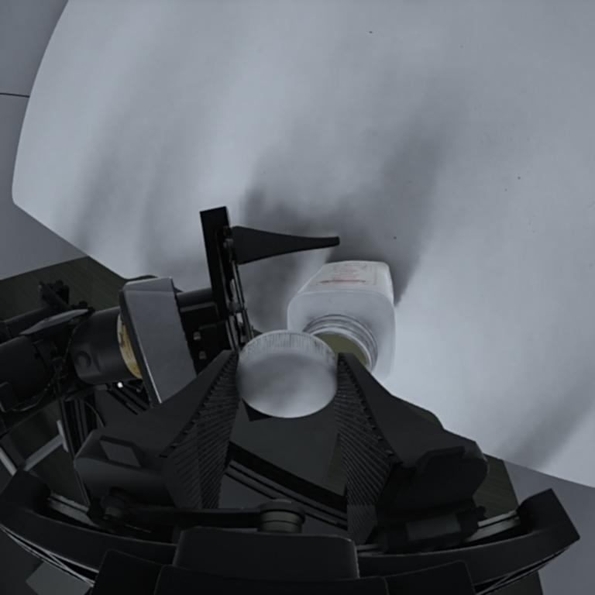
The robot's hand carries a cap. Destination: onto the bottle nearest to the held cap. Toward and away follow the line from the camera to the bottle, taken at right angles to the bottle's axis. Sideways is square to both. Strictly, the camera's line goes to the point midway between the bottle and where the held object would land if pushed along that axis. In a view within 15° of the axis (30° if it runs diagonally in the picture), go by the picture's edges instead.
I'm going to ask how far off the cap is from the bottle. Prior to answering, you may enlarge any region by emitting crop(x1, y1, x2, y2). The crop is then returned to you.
crop(200, 250, 420, 470)
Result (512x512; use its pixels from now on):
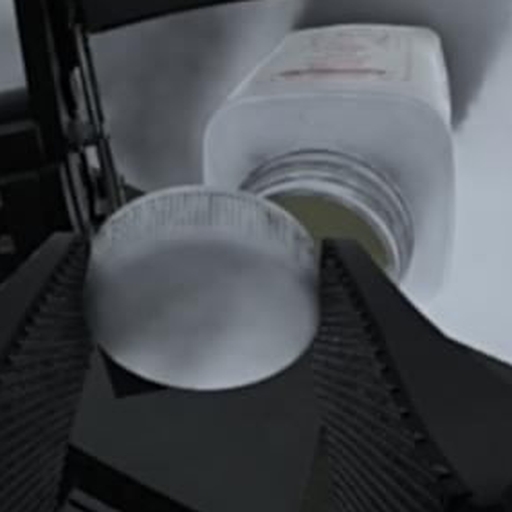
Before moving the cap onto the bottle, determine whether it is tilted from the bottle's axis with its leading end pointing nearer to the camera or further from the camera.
Nearer
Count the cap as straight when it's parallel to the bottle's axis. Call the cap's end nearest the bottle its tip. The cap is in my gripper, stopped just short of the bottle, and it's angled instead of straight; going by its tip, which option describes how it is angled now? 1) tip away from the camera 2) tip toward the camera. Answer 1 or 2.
2
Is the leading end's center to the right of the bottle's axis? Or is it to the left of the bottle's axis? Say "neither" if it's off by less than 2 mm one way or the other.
Left
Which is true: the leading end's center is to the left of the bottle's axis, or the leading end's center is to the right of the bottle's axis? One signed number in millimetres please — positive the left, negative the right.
17
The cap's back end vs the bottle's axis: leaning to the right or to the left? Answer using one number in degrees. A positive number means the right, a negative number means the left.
19.4
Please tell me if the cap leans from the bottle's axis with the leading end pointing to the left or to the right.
Left
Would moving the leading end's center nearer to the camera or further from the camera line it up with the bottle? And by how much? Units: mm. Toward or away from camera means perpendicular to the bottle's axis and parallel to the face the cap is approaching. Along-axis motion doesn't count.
0 mm
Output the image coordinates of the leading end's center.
(203, 274)
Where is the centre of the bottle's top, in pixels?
(306, 273)
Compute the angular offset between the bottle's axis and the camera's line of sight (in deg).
30.8°
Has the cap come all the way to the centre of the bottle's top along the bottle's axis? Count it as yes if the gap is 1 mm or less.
No
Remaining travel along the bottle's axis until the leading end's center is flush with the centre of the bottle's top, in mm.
16 mm
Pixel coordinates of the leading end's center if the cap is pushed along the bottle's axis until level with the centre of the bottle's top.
(229, 234)
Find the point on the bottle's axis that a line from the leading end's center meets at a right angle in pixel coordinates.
(290, 318)
